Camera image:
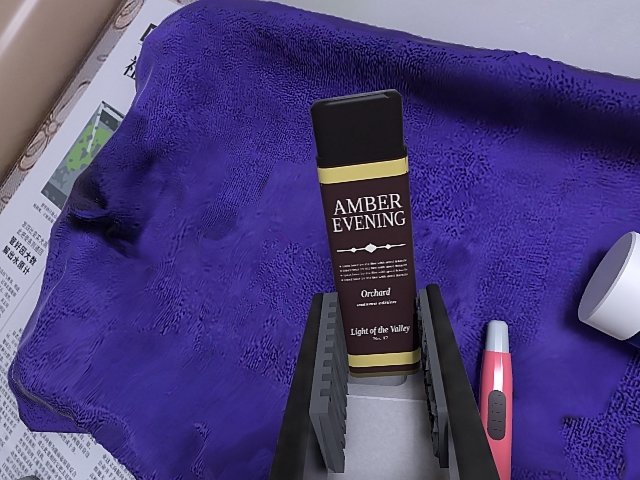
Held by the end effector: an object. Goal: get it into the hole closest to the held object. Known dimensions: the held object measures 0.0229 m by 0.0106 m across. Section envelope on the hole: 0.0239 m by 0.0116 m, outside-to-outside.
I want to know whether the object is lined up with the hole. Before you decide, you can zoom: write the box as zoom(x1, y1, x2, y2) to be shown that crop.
zoom(240, 120, 600, 480)
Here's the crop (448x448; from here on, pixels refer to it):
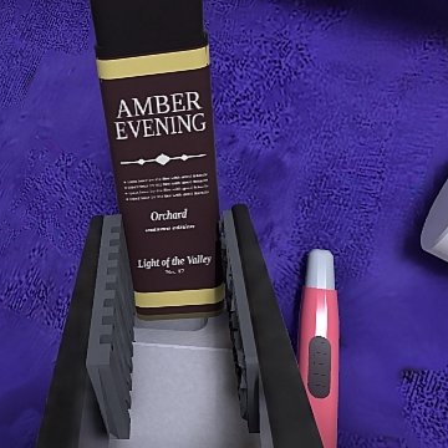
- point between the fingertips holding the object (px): (172, 248)
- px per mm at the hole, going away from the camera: 2.4
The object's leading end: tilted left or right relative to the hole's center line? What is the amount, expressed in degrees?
0.7° right
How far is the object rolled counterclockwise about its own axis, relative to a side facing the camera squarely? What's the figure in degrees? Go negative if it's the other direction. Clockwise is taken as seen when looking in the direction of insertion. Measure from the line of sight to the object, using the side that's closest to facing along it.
-0.9
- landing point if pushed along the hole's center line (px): (179, 313)
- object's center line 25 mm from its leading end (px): (169, 221)
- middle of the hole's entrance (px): (160, 314)
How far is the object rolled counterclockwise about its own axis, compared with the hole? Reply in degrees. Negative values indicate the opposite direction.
10.0
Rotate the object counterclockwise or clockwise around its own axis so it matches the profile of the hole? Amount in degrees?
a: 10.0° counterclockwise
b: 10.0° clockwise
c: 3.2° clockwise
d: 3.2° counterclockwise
b
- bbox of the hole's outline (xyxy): [113, 300, 208, 331]
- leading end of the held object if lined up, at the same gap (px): (159, 307)
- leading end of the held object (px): (179, 306)
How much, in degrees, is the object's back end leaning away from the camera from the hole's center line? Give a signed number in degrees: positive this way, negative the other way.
-5.1
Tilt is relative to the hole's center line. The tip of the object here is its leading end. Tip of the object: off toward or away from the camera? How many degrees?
Away, 5.1°
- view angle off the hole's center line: 54.4°
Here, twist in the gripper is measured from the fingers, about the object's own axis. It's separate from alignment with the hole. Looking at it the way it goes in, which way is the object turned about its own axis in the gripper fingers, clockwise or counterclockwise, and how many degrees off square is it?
2.3° counterclockwise
